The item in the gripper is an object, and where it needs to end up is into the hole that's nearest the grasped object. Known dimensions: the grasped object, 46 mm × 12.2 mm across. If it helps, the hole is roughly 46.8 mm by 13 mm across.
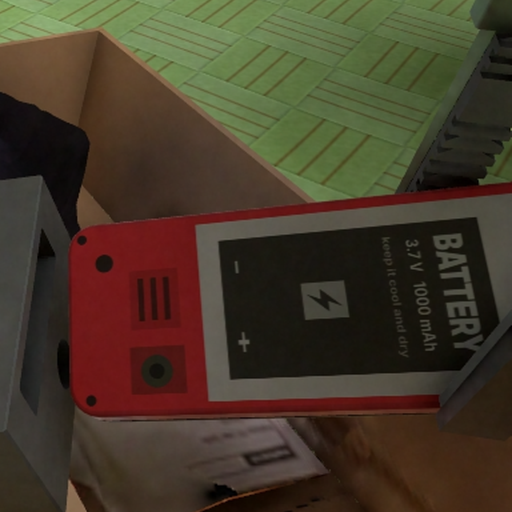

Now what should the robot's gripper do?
Roll the object 21° clockwise, as seen from its back end. Move the object 2.1 mm up in the image and 3.6 mm towards the camera. Then guide it straight in.

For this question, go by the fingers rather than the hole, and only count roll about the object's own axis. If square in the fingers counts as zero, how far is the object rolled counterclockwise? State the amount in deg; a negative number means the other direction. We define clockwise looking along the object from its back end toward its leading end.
20
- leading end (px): [74, 323]
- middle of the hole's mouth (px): [39, 316]
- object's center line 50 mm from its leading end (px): [286, 309]
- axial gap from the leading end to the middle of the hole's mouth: 7.8 mm
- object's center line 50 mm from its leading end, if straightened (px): [286, 308]
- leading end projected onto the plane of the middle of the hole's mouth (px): [44, 325]
